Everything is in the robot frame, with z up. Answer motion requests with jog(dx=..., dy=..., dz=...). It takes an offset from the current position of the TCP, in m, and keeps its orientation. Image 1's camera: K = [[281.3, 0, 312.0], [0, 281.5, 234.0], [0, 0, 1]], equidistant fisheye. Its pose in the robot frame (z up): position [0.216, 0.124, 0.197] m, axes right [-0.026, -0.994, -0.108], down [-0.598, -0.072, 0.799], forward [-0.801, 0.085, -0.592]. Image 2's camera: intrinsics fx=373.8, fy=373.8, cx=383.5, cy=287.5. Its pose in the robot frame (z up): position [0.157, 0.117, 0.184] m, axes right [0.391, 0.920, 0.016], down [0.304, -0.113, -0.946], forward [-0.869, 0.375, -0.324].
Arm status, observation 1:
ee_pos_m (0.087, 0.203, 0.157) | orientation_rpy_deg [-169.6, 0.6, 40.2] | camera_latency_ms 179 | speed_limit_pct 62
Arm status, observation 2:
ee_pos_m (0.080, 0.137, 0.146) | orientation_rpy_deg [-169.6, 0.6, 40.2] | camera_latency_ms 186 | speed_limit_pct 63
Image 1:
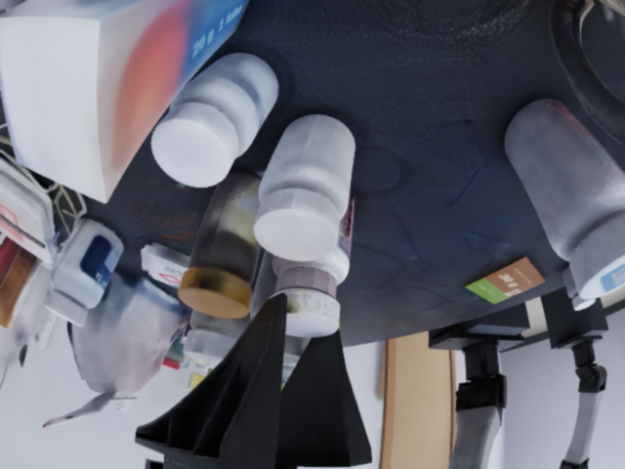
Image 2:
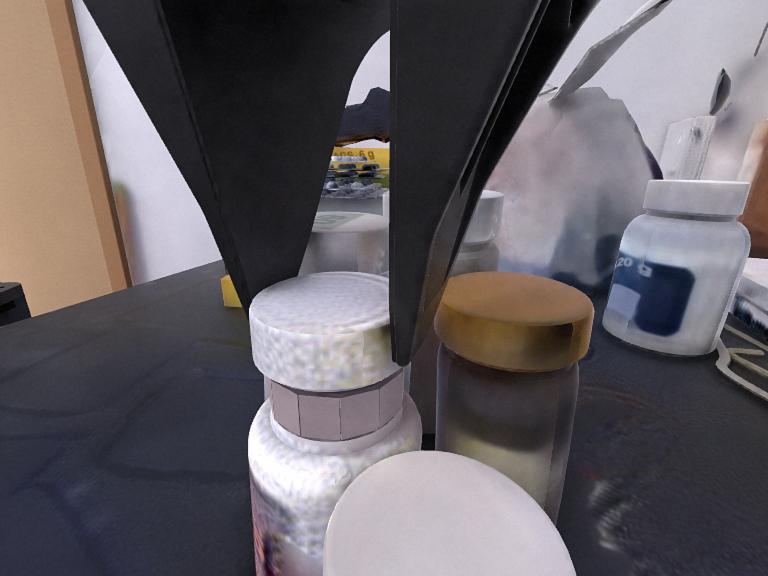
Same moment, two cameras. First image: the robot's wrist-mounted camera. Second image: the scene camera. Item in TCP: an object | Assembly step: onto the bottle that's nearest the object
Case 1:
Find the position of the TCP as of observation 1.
(0.087, 0.203, 0.157)
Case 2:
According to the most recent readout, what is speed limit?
63%
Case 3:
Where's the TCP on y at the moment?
0.137
